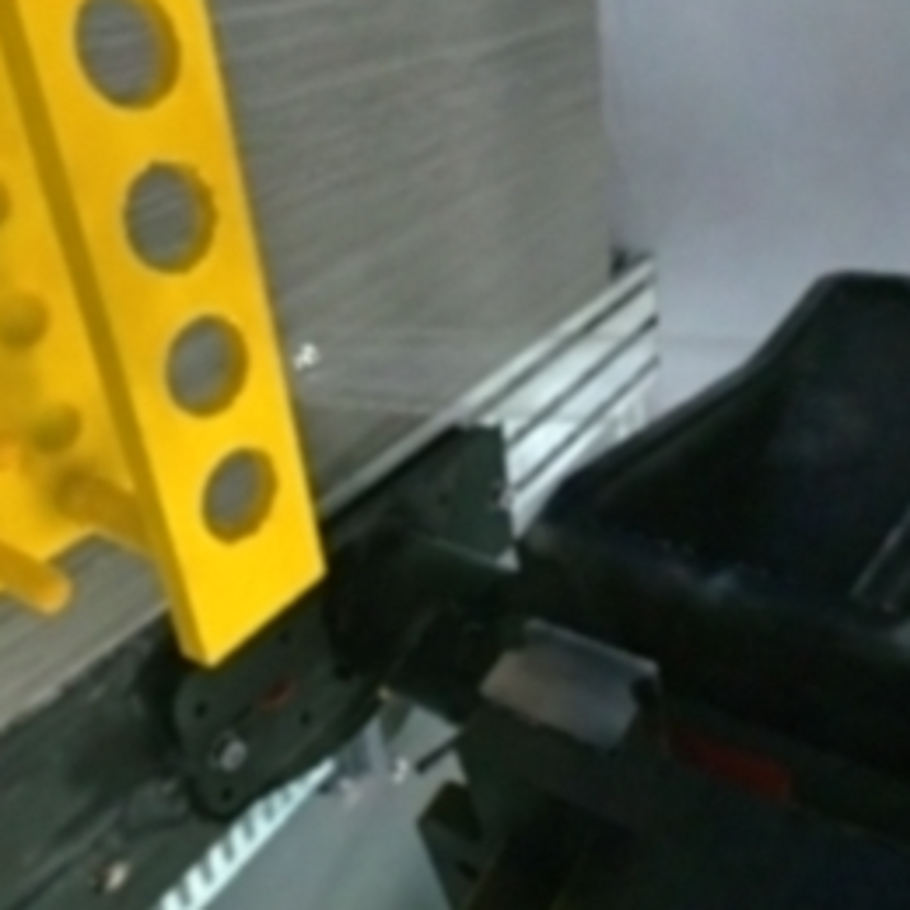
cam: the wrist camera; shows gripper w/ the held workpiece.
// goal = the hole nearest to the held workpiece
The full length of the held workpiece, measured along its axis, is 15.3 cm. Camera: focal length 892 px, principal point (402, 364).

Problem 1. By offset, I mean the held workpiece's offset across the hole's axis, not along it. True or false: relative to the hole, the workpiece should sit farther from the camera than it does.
True

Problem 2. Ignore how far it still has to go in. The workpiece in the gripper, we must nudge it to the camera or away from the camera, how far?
Away from the camera, 2.0 mm.

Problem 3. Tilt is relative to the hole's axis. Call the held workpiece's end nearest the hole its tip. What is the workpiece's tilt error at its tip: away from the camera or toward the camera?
The tip is off by 8° toward the camera.

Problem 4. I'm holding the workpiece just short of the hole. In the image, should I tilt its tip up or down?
Up

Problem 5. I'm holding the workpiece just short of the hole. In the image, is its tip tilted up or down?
Down

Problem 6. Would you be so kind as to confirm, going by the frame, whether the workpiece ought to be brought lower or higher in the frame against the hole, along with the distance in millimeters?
Lower, 3.8 mm

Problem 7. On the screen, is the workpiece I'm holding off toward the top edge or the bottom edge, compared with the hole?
top
